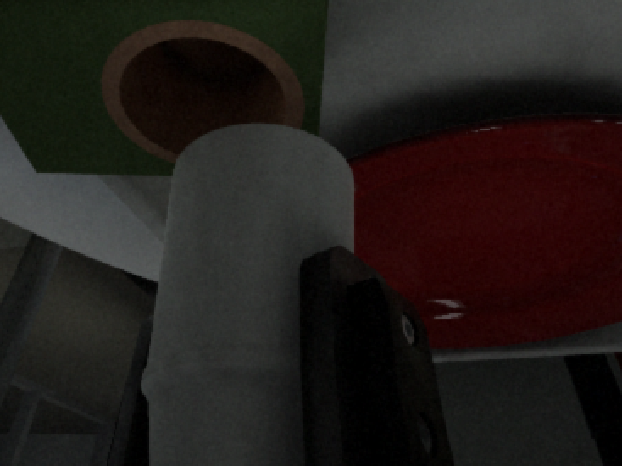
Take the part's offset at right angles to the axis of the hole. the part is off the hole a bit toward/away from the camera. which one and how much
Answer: away, 2.4 mm

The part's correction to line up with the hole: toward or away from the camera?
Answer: Toward

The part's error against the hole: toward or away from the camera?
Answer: Away

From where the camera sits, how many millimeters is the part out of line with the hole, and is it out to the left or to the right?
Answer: 18.7 mm, to the right
